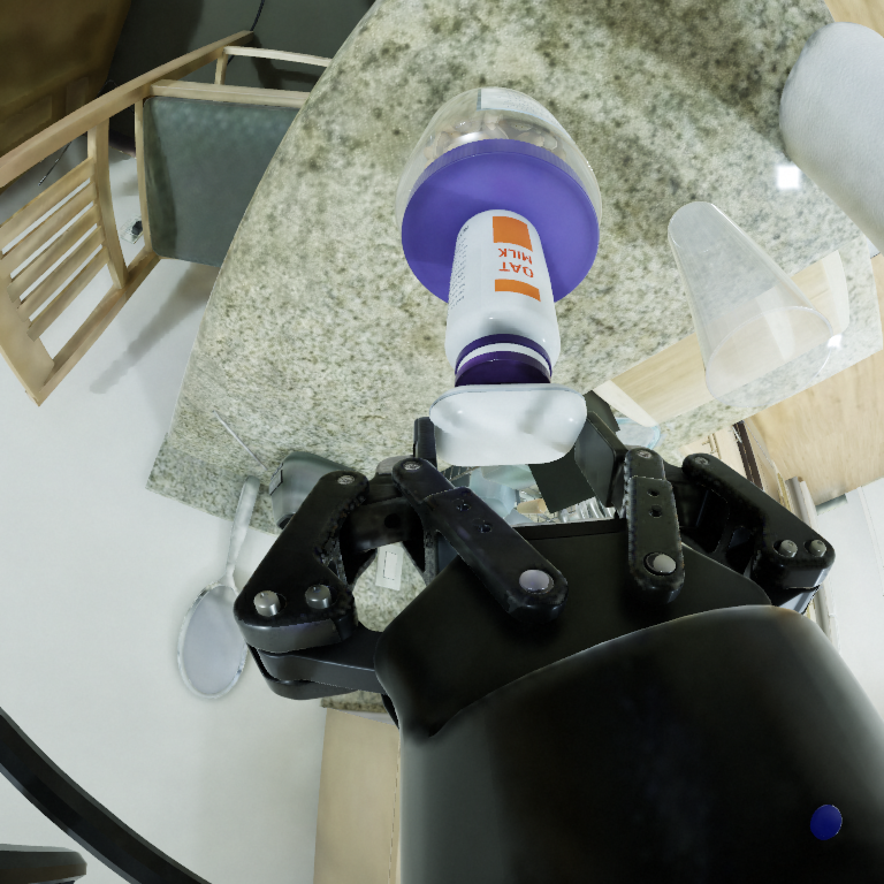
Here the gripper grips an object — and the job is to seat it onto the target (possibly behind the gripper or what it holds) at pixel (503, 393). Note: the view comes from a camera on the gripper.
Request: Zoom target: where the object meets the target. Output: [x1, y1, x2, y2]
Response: [420, 300, 610, 490]
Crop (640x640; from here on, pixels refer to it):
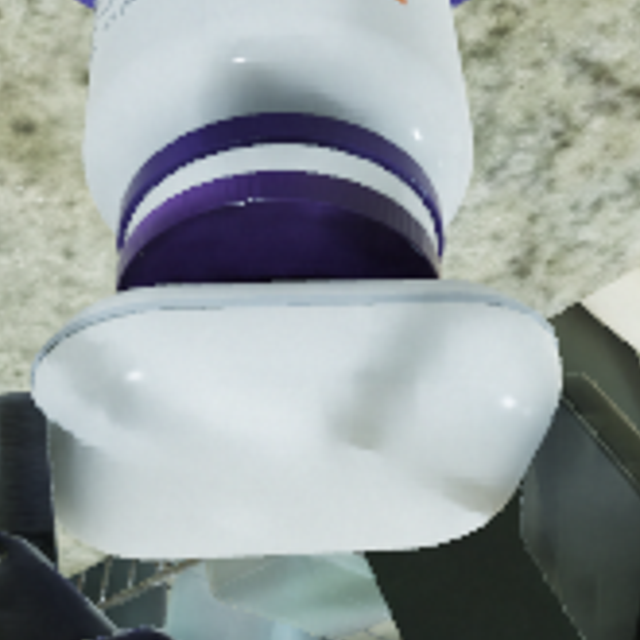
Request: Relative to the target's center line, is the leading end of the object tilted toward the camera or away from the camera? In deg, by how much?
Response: 4 deg toward
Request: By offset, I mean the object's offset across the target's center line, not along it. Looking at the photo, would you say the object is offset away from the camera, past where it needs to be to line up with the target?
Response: Yes
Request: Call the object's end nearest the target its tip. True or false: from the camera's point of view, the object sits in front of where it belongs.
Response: False
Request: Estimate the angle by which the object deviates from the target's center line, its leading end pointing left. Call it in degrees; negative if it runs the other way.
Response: 5
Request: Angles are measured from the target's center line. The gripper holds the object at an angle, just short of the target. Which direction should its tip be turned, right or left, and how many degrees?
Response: Right, 5 degrees
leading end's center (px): (284, 360)
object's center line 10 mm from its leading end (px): (293, 433)
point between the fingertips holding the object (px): (285, 441)
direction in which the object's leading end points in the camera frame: [-0.04, -0.88, 0.48]
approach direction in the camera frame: [0.07, -0.85, 0.53]
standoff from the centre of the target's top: 3.0 mm
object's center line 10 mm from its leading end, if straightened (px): (285, 430)
